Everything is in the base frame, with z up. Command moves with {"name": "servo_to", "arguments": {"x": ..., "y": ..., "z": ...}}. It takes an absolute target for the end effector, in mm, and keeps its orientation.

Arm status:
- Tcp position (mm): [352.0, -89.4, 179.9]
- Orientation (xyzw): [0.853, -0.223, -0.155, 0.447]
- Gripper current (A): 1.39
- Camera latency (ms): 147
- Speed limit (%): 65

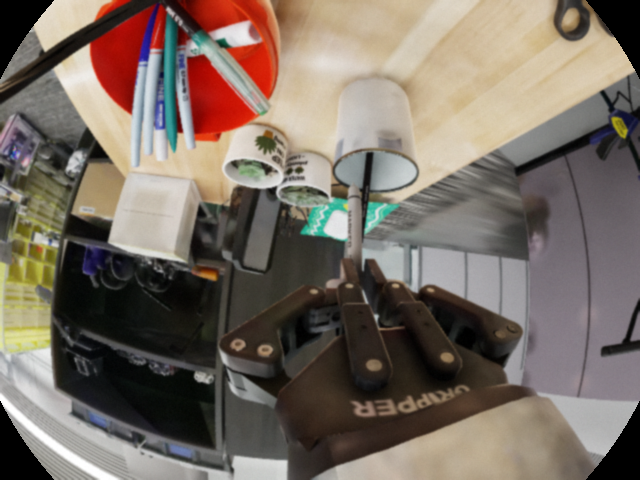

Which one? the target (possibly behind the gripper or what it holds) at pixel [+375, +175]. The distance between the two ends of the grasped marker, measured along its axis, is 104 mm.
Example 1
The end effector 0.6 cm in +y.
{"name": "servo_to", "arguments": {"x": 352.0, "y": -83.4, "z": 179.9}}
